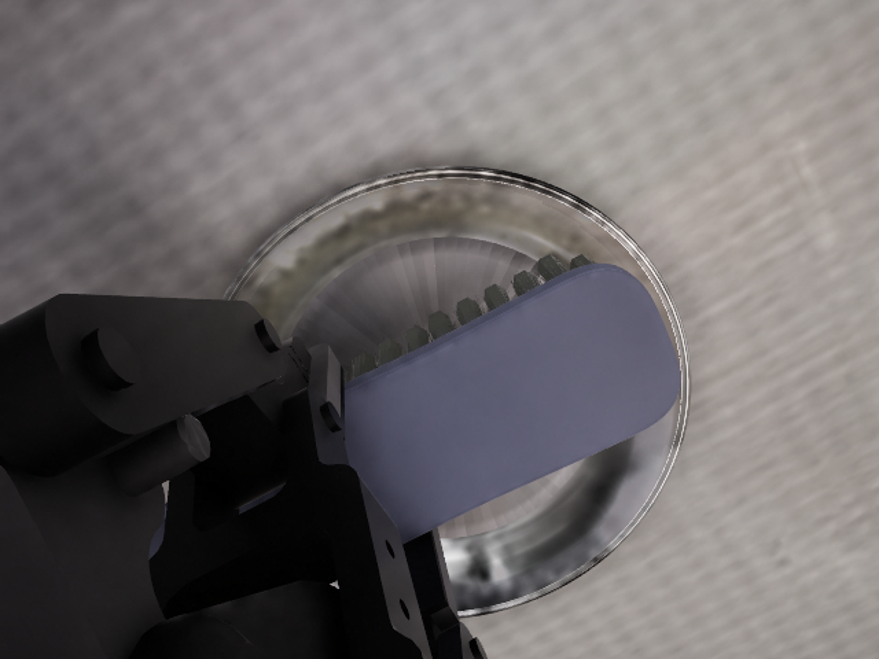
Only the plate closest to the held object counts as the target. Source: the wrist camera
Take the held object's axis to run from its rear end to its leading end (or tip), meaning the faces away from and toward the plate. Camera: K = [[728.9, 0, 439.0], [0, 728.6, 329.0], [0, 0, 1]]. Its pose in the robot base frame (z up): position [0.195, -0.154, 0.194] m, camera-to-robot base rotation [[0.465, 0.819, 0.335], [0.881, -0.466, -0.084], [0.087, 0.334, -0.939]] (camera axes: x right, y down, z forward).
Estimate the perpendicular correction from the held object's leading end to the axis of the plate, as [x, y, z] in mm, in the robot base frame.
[18.4, -5.2, 0.0]
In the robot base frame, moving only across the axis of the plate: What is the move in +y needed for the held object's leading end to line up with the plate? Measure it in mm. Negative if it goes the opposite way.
-5.2
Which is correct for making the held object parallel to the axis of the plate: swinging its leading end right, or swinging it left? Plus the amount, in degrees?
0°
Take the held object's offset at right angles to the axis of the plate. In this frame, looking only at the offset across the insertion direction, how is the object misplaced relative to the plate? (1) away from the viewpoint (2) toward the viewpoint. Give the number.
2
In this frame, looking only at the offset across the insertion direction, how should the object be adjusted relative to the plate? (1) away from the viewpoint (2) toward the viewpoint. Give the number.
1
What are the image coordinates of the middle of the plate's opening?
(449, 418)
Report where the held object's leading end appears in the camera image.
(439, 376)
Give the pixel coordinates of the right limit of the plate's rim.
(681, 366)
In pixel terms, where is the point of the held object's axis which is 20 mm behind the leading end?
(447, 412)
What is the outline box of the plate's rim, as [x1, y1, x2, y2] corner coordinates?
[206, 180, 681, 612]
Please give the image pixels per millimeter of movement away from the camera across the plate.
3.3
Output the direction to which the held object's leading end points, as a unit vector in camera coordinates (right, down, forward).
[-0.09, -0.33, 0.94]
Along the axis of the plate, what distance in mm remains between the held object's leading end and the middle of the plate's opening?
14.2 mm
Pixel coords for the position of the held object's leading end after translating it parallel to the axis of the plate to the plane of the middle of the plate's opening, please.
(434, 355)
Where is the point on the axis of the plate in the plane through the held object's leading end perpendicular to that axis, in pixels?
(455, 443)
